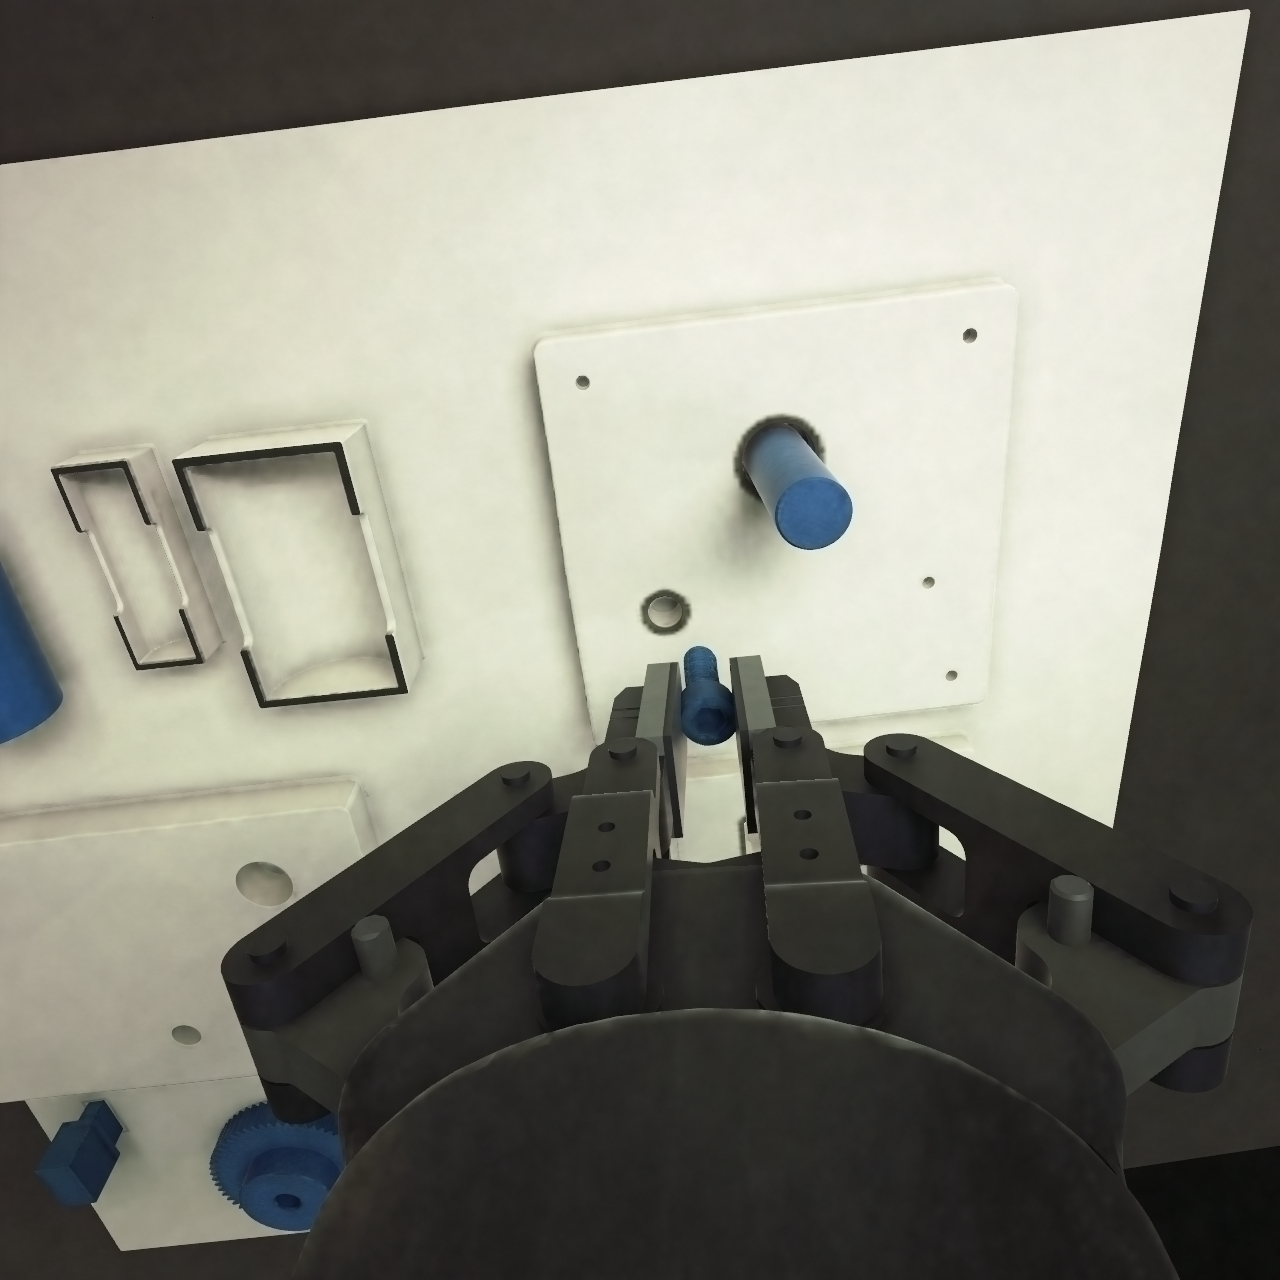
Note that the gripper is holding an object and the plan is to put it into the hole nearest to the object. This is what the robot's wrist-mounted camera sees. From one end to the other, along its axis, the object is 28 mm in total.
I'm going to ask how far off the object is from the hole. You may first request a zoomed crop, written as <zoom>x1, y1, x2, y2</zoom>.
<zoom>580, 530, 780, 730</zoom>
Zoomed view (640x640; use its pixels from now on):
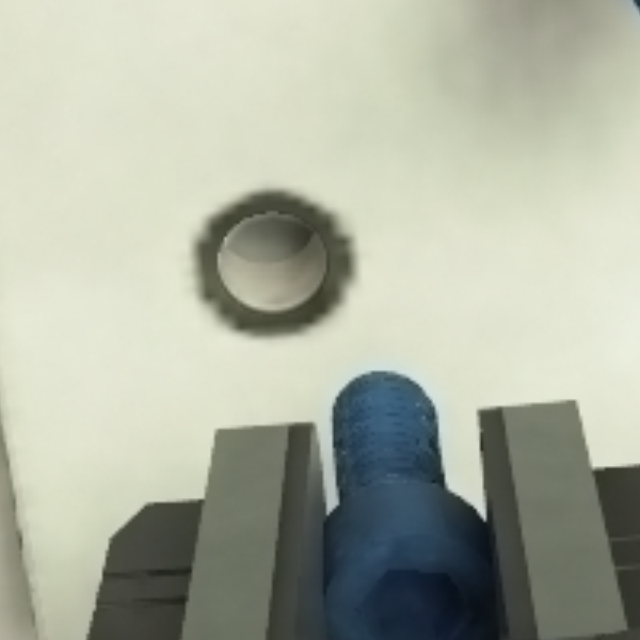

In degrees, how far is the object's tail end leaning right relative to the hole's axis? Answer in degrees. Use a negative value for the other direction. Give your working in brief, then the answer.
Leading end at (383, 416)
20 mm back along its center line: (404, 554)
If it were straight, that would be at (411, 554)
The difference has a component of 7.1 px left
At about 14.55 px/mm, that's 7.1 / 14.55 = 0.5 mm
Its tail end leans asin(0.5 / 20) = 1° that way, so its leading end points right
=> -1

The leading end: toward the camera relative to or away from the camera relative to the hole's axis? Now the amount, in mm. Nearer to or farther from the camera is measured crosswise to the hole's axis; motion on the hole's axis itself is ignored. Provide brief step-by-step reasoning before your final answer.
Leading end at (383, 416), hole at (272, 265)
Gap along the axis ≈ 23.2 mm
Pushed straight in, it lands at (356, 283)
Its miss has a component of 32.2 px away from the camera
Scale that way ≈ 10.96 px/mm
Offset = 32.2 / 10.96 = 2.9 mm
=> Away, 2.9 mm

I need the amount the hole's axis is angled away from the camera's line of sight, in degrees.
26°
